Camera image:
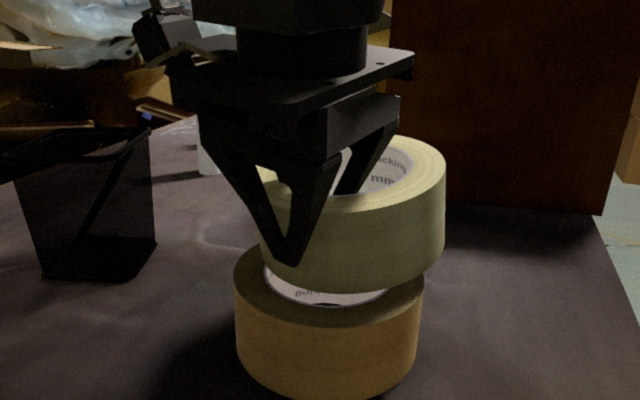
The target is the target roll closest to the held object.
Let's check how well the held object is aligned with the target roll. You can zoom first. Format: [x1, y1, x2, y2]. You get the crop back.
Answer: [160, 50, 510, 400]
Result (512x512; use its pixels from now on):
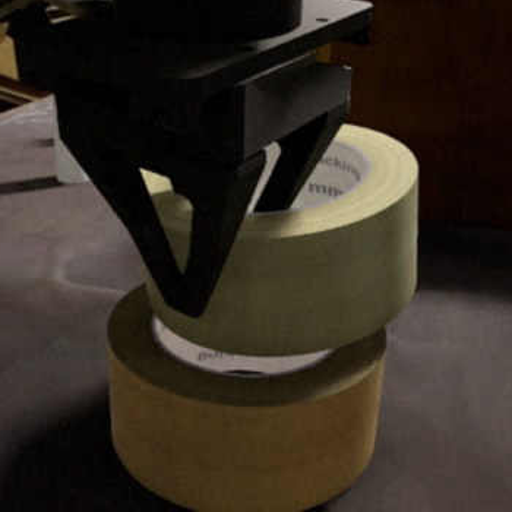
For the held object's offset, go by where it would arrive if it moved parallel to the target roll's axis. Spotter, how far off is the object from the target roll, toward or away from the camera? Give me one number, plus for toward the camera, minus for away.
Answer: -19 mm
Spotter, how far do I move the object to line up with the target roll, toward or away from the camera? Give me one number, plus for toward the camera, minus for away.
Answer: +19 mm
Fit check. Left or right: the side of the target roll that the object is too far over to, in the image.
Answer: Right
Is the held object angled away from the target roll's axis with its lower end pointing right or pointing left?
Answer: Right
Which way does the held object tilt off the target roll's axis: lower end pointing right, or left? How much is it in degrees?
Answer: Right, 7°
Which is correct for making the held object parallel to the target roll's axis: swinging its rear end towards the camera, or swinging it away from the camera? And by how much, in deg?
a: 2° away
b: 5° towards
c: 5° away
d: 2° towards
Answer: c
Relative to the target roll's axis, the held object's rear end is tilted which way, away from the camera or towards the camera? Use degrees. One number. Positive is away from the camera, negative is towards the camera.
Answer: -5
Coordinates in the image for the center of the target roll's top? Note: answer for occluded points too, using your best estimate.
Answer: (246, 321)
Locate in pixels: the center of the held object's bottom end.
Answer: (280, 274)
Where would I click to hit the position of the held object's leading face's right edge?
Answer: (414, 266)
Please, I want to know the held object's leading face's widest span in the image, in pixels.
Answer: 268 px
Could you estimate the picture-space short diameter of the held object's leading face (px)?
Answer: 141 px
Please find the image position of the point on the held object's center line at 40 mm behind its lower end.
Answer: (272, 188)
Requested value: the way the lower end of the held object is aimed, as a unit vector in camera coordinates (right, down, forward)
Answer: [0.10, 0.89, 0.45]
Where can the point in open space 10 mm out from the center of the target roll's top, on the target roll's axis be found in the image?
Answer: (247, 299)
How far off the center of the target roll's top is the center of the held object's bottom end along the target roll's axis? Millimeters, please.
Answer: 13 mm
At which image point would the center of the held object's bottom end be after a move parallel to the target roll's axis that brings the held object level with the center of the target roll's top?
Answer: (278, 300)
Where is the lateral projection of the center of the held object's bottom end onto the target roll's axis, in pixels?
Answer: (247, 293)
